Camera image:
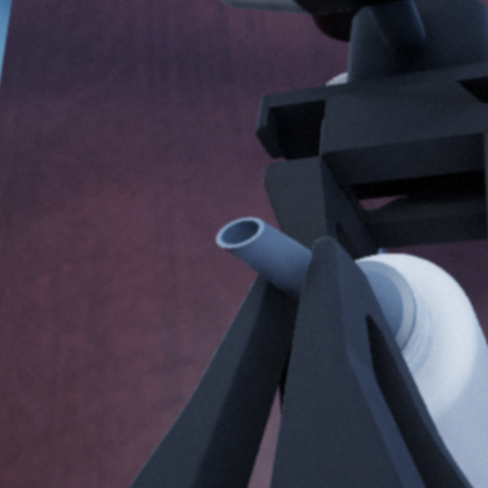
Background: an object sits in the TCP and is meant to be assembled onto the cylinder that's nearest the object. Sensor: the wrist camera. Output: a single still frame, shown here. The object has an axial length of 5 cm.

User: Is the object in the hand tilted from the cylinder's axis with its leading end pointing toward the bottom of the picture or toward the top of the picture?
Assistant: Up
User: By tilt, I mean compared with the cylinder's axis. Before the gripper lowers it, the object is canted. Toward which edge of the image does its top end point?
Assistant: Left
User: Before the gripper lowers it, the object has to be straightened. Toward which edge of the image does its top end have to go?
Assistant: Right
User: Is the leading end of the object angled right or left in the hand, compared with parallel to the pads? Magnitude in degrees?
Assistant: Left, 1°
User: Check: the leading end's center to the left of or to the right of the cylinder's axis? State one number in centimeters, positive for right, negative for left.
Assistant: 0.18
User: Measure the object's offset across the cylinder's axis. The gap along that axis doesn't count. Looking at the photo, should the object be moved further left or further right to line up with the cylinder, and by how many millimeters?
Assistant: Further left, 1.8 mm
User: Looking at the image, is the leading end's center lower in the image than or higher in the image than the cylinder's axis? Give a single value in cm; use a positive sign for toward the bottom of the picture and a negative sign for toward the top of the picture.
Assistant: 0.32
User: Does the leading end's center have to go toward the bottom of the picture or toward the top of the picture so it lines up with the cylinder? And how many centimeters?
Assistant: Up, 0.32 cm
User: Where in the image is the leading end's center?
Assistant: [363, 315]
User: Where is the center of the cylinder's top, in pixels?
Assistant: [363, 313]
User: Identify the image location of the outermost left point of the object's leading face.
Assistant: [313, 323]
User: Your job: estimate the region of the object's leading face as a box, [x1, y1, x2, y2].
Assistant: [313, 262, 416, 372]
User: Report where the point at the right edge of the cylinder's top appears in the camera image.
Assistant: [421, 307]
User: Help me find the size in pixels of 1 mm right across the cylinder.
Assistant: 4.6
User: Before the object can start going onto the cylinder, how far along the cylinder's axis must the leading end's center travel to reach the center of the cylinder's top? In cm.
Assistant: 0.67 cm
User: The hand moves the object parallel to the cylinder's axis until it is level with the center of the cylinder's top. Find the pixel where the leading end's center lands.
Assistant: [371, 327]
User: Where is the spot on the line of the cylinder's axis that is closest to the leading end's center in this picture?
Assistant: [355, 301]
